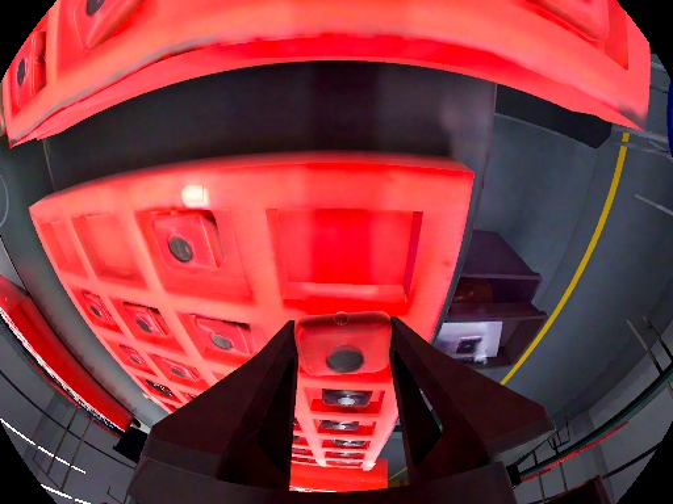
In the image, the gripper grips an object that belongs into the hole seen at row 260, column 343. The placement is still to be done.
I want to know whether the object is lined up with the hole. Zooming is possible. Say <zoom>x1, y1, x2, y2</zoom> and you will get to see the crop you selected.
<zoom>220, 140, 520, 440</zoom>
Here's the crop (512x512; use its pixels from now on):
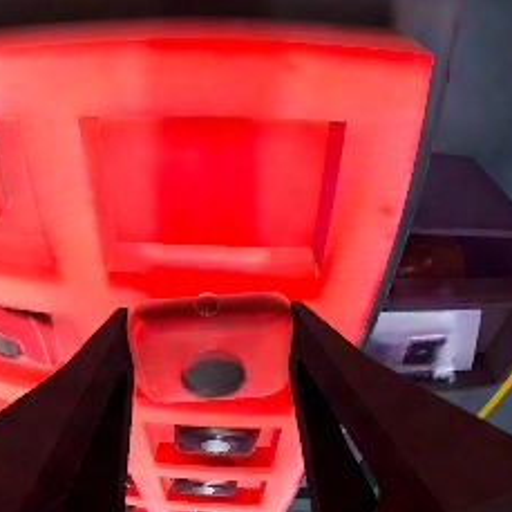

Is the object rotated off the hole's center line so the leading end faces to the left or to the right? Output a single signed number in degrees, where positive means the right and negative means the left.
-5.1

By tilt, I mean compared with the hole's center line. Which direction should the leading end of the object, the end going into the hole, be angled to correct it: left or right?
right

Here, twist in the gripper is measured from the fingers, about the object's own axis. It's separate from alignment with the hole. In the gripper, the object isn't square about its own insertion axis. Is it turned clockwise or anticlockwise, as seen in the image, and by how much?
anticlockwise, 2.6°

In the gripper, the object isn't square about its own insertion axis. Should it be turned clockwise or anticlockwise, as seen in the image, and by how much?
clockwise, 2.6°

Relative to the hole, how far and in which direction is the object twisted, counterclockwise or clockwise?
It's twisted 3.6° counterclockwise.

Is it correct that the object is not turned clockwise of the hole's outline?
Yes

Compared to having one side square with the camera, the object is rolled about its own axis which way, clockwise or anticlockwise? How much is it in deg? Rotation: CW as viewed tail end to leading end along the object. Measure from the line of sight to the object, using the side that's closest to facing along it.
Anticlockwise, 1.2°

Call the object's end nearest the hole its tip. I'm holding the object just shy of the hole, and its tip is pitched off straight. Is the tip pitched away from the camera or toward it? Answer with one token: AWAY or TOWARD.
AWAY

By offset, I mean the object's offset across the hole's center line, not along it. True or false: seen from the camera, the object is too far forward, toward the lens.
False

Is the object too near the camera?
No

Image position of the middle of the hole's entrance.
(210, 205)

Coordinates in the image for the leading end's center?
(211, 341)

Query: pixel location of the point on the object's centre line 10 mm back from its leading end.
(212, 369)

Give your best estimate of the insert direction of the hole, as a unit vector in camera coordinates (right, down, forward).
[0.08, -0.54, 0.84]

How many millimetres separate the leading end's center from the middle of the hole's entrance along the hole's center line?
16.5 mm

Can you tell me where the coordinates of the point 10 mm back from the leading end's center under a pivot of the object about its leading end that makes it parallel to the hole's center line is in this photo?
(208, 371)

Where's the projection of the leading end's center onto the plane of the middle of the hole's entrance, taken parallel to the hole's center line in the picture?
(214, 296)

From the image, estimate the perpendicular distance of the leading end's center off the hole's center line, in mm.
32.2 mm

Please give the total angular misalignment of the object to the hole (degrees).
7.7°
